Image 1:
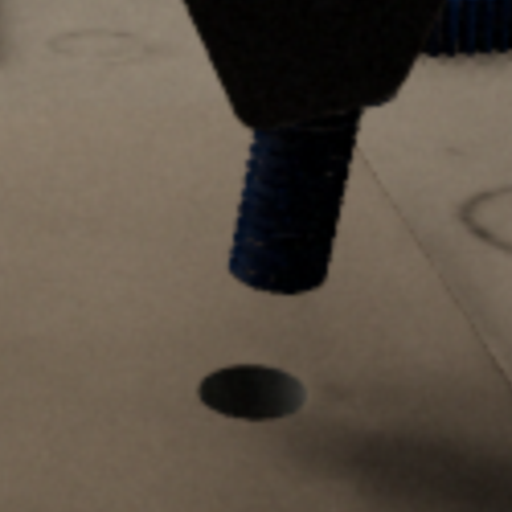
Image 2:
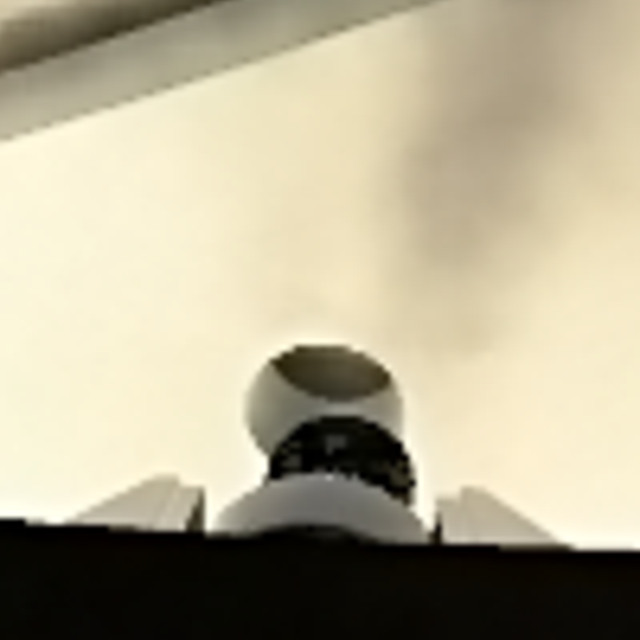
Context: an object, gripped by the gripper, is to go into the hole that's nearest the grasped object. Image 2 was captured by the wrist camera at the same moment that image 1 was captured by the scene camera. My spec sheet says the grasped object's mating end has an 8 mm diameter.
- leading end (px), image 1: (276, 271)
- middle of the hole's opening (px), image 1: (253, 390)
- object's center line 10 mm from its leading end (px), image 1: (299, 161)
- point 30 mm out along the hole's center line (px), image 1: (263, 58)
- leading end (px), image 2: (341, 479)
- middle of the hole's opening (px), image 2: (324, 413)
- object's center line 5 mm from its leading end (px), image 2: (335, 508)
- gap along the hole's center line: 0.013 m
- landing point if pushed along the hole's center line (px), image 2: (356, 384)
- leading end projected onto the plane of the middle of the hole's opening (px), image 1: (272, 404)

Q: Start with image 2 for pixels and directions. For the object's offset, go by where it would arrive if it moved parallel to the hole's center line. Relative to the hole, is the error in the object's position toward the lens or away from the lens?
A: Toward the lens

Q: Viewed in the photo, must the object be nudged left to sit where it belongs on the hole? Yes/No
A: Yes

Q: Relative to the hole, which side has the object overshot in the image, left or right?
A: Right

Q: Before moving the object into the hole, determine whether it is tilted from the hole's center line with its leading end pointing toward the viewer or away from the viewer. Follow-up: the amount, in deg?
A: 9° away

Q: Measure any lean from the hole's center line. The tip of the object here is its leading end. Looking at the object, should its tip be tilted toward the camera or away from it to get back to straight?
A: toward
